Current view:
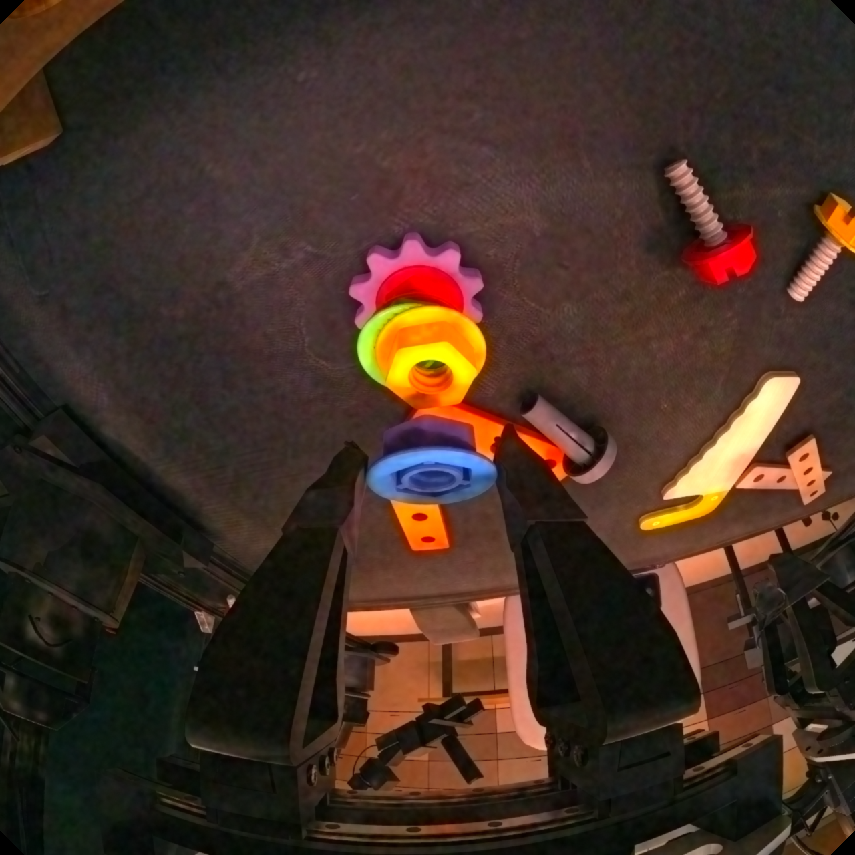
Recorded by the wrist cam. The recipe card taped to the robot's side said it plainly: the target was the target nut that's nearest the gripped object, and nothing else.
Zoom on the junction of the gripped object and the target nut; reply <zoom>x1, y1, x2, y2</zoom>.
<zoom>300, 300, 520, 520</zoom>
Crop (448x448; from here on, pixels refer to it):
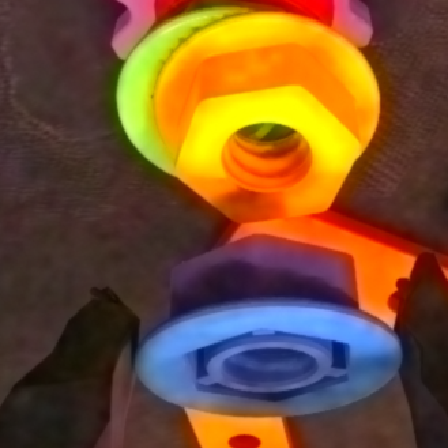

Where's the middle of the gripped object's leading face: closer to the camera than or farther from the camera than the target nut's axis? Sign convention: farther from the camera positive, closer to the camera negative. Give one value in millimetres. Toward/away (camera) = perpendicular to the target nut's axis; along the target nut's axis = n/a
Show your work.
Leading end at (265, 286), target nut at (266, 159)
Gap along the axis ≈ 15.3 mm
Pushed straight on, it lands at (265, 208)
Its miss has a component of 49.2 px farther from the camera
Scale that way ≈ 5.11 px/mm
Offset = 49.2 / 5.11 = 9.6 mm
Answer: 9.6

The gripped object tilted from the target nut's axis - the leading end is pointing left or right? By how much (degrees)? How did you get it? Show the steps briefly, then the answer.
Leading end at (265, 286)
10 mm back along its center line: (268, 353)
If it were straight, that would be at (265, 345)
The difference has a component of 2.4 px right
At about 7.74 px/mm, that's 2.4 / 7.74 = 0.3 mm
Its back end leans asin(0.3 / 10) = 2° that way, so its leading end points left
Answer: 2 deg left

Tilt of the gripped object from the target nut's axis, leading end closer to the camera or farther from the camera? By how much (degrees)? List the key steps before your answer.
If it were straight, the gripped object would be seen about 49° from end-on
It's seen about 61° from end-on
Its back end leans 61 - 49 = 12° farther from the camera, so its leading end points closer to the camera
Answer: 12 deg closer
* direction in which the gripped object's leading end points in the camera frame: [-0.03, -0.85, 0.52]
